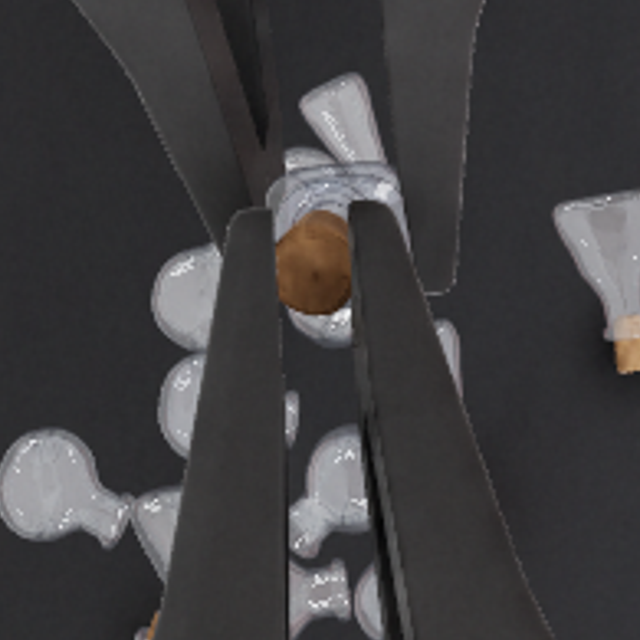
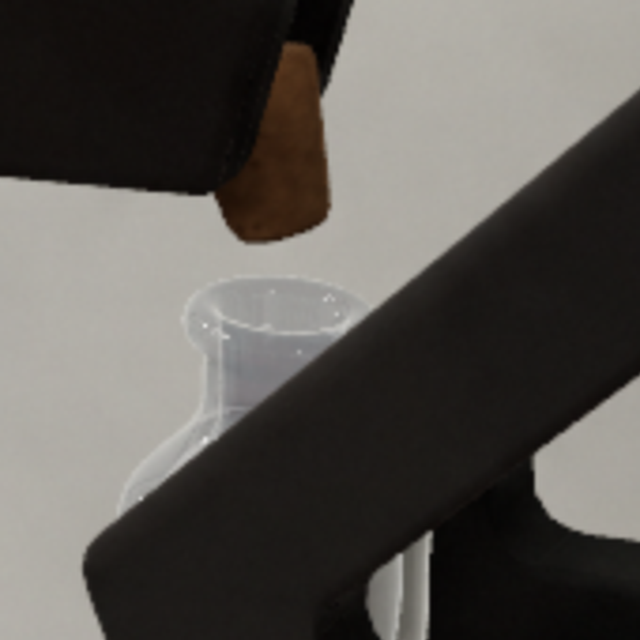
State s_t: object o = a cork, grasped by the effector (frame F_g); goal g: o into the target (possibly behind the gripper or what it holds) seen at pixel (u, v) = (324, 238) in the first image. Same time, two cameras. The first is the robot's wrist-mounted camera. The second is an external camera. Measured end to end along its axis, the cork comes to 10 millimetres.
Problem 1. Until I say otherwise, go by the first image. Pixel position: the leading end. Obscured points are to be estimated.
(324, 235)
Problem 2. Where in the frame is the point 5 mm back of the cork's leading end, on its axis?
(317, 256)
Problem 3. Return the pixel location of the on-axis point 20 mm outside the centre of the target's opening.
(290, 238)
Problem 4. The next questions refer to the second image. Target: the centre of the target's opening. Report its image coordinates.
(282, 306)
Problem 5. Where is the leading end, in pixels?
(284, 234)
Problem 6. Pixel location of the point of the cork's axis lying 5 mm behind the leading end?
(260, 143)
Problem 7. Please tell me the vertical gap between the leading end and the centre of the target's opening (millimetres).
4.3
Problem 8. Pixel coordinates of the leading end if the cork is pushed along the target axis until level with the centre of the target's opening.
(280, 310)
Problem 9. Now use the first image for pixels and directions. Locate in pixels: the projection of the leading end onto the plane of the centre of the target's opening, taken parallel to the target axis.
(331, 235)
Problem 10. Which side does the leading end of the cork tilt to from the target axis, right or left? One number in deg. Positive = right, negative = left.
0
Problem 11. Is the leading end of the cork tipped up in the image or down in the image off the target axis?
Up
